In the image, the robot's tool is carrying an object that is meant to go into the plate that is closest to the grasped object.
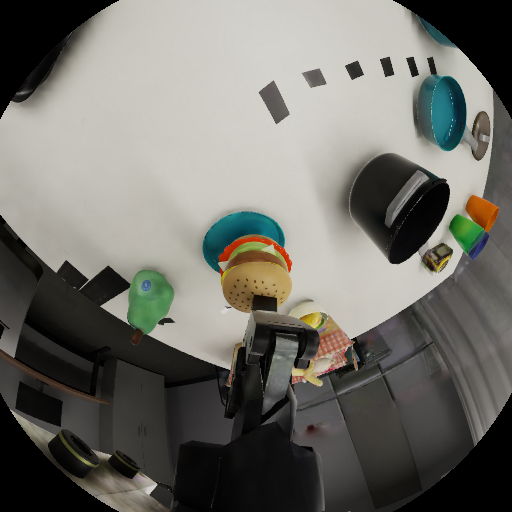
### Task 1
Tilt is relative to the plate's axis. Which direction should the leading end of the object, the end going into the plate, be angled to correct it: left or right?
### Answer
left

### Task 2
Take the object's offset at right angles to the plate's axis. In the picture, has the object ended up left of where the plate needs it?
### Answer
No

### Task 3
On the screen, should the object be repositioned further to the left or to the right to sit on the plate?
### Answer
It should be repositioned further to the left.

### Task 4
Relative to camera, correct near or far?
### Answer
Near

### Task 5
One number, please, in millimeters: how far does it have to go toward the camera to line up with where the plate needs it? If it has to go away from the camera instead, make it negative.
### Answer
+6.9 mm

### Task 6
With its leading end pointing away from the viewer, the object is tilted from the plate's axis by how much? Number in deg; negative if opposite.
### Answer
+5.3

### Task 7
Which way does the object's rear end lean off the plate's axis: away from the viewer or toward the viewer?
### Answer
Toward

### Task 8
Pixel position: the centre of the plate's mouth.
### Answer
(244, 248)

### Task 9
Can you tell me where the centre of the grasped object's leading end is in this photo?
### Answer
(254, 259)

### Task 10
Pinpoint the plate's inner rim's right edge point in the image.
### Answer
(283, 239)

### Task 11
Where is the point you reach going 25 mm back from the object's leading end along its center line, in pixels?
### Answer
(255, 274)

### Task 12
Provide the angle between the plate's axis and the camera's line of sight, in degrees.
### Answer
40.0

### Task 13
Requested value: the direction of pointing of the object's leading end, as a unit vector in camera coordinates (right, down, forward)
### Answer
[-0.03, -0.61, 0.79]

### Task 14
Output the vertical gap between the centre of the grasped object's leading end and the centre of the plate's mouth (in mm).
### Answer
14.5

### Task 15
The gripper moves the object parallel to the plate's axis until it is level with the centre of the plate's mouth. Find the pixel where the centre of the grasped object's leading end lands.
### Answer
(252, 251)

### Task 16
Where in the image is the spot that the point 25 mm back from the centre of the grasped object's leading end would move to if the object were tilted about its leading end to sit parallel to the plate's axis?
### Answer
(258, 275)
